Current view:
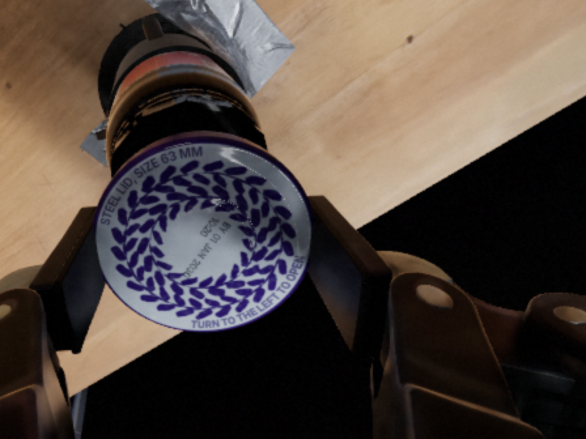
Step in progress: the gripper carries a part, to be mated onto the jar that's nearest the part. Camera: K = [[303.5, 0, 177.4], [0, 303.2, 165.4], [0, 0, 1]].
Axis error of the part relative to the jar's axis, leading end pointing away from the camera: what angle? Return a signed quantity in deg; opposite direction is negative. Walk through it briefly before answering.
If it were straight, the part would be seen about 41° from end-on
It's seen about 30° from end-on
Its rear end leans 41 - 30 = 11° closer to the camera, so its leading end points farther from the camera
=> +11
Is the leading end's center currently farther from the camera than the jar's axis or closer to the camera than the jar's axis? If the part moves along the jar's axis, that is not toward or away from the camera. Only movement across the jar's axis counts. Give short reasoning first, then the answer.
Leading end at (201, 229), jar at (192, 180)
Gap along the axis ≈ 18.6 mm
Pushed straight on, it lands at (193, 197)
Its miss has a component of 17.5 px farther from the camera
Scale that way ≈ 2.25 px/mm
Offset = 17.5 / 2.25 = 7.8 mm
=> farther
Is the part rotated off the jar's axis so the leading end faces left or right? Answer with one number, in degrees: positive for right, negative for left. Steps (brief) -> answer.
Leading end at (201, 229)
10 mm back along its center line: (202, 247)
If it were straight, that would be at (206, 251)
The difference has a component of 2.1 px left
At about 3.39 px/mm, that's 2.1 / 3.39 = 0.6 mm
Its rear end leans asin(0.6 / 10) = 3° that way, so its leading end points right
=> +3
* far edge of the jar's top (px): (206, 239)
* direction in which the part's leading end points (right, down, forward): [0.02, -0.32, 0.95]
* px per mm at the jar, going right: 2.7
